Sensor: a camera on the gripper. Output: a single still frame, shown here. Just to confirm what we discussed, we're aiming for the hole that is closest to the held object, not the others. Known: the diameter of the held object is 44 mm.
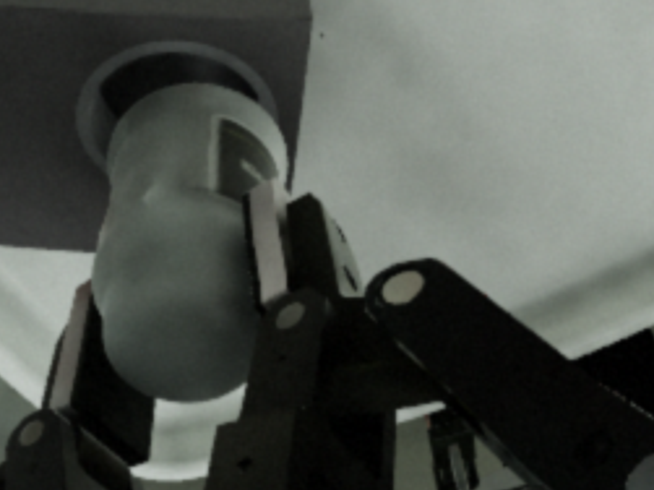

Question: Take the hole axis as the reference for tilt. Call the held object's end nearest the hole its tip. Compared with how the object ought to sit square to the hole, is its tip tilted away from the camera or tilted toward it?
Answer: Away from the camera
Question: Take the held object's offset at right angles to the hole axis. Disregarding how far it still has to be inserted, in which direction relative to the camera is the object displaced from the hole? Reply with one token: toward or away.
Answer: away
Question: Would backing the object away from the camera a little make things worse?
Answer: Yes
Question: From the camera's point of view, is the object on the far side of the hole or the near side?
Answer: The far side
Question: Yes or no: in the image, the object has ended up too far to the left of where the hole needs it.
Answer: No
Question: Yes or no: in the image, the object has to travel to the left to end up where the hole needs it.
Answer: Yes
